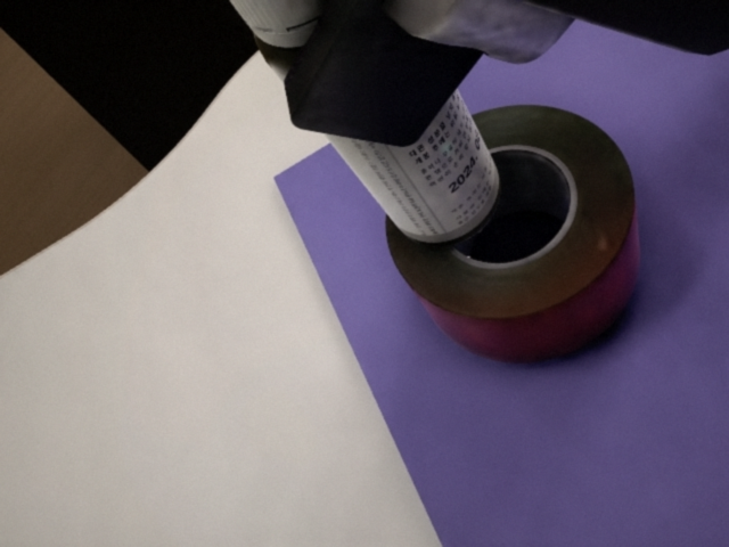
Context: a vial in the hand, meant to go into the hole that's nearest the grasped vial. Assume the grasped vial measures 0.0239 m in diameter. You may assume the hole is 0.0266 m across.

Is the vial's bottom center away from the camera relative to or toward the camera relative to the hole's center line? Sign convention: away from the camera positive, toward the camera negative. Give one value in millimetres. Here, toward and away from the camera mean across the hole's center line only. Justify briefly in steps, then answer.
Bottom at (447, 199), hole at (503, 204)
Gap along the axis ≈ 1.8 mm
Pushed straight in, it lands at (449, 203)
Its miss has a component of 23.0 px away from the camera
Scale that way ≈ 3.93 px/mm
Offset = 23.0 / 3.93 = 5.9 mm
Final answer: 5.9
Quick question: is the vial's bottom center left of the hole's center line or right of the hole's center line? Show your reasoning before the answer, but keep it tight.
Bottom at (447, 199), hole at (503, 204)
Gap along the axis ≈ 1.8 mm
Pushed straight in, it lands at (449, 203)
Its miss has a component of 48.3 px left
Scale that way ≈ 4.82 px/mm
Offset = 48.3 / 4.82 = 10.0 mm
Final answer: Left
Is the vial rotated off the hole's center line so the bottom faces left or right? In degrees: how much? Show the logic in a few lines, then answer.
Bottom at (447, 199)
10 mm back along its center line: (432, 175)
If it were straight, that would be at (434, 173)
The difference has a component of 2.8 px left
At about 5.02 px/mm, that's 2.8 / 5.02 = 0.6 mm
Its upper end leans asin(0.6 / 10) = 3° that way, so its bottom points right
Final answer: Right, 3°
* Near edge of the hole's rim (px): (527, 256)
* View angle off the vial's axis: 34°
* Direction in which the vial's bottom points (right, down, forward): [0.39, 0.40, 0.83]
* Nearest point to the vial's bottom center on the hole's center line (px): (501, 200)
